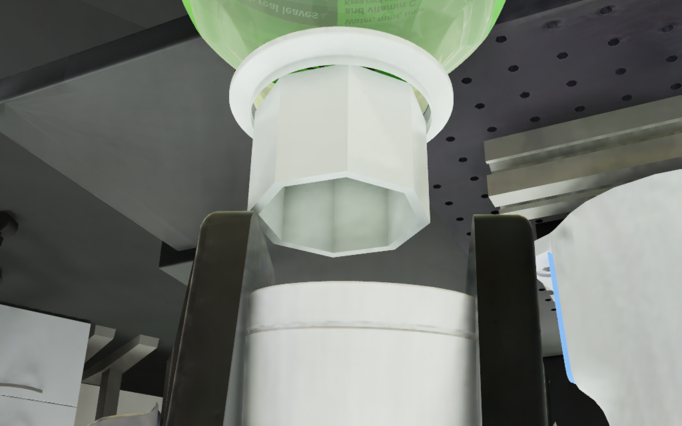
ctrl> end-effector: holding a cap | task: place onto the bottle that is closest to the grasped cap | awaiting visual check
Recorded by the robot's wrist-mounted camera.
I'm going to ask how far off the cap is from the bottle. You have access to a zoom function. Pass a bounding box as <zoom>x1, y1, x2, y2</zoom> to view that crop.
<zoom>160, 66, 520, 426</zoom>
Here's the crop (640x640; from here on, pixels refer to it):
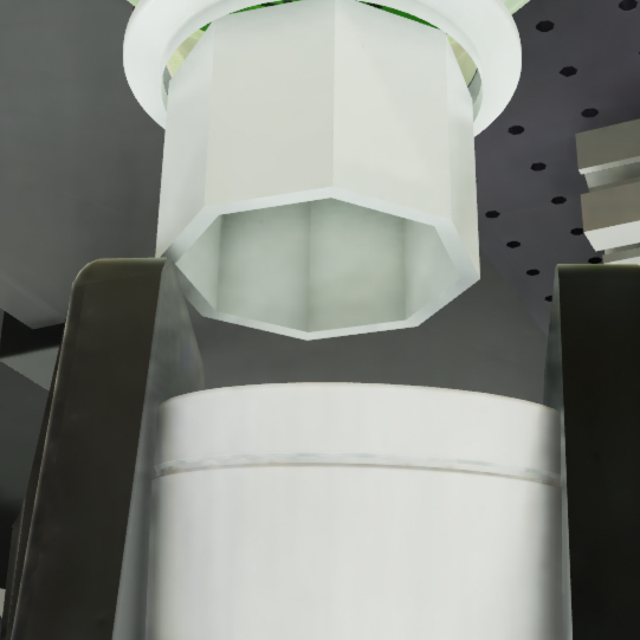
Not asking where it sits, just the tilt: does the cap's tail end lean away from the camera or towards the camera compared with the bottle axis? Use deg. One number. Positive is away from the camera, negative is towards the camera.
13
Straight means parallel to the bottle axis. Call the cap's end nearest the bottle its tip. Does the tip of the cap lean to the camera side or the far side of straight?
It leans to the camera side, by 13°.
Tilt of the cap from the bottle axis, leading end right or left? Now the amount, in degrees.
1° right
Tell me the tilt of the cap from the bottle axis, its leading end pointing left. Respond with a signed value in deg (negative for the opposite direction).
-1
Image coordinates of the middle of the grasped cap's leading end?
[362, 416]
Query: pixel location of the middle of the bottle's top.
[317, 271]
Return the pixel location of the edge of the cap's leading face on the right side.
[571, 422]
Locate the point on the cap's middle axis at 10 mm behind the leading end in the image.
[359, 559]
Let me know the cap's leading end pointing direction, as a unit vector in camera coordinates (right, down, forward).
[0.03, -0.96, 0.27]
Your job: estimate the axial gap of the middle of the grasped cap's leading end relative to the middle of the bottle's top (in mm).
12.1
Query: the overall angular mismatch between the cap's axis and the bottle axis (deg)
13
